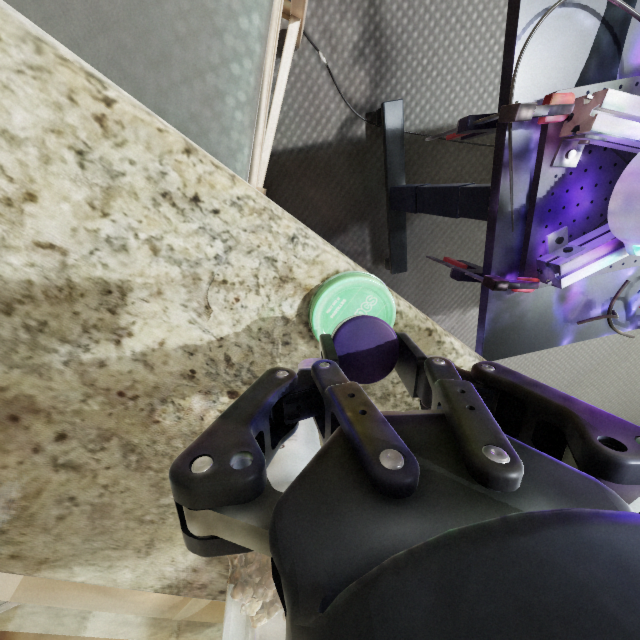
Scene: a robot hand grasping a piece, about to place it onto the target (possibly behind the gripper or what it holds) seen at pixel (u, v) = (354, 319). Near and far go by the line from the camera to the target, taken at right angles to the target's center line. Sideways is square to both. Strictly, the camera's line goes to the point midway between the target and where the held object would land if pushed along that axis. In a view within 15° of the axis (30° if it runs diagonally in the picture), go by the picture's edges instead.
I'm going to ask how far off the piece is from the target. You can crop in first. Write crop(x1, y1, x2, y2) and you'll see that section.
crop(260, 240, 450, 430)
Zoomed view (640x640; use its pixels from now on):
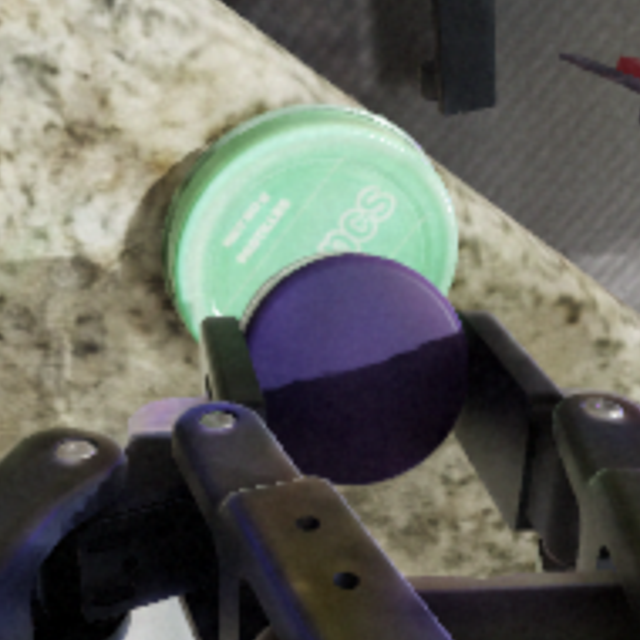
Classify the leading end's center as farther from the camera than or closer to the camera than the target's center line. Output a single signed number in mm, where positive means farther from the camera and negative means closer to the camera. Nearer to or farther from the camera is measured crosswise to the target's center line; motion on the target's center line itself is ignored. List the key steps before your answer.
Leading end at (339, 359), target at (318, 266)
Gap along the axis ≈ 51.6 mm
Pushed straight on, it lands at (278, 247)
Its miss has a component of 36.9 px closer to the camera
Scale that way ≈ 3.75 px/mm
Offset = 36.9 / 3.75 = 9.8 mm
Answer: -9.8
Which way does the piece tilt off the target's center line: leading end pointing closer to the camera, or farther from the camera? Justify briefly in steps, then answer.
Leading end at (339, 359)
10 mm back along its center line: (350, 368)
If it were straight, that would be at (355, 388)
The difference has a component of 17.4 px closer to the camera
At about 4.75 px/mm, that's 17.4 / 4.75 = 3.7 mm
Its tail end leans asin(3.7 / 10) = 22° that way, so its leading end points farther from the camera
Answer: Farther
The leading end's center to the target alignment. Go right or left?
Right
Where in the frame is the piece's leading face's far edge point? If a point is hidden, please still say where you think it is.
(397, 448)
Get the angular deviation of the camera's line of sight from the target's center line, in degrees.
29
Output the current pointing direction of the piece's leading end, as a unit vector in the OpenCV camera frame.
[-0.05, -0.06, 1.00]
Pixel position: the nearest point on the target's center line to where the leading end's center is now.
(389, 381)
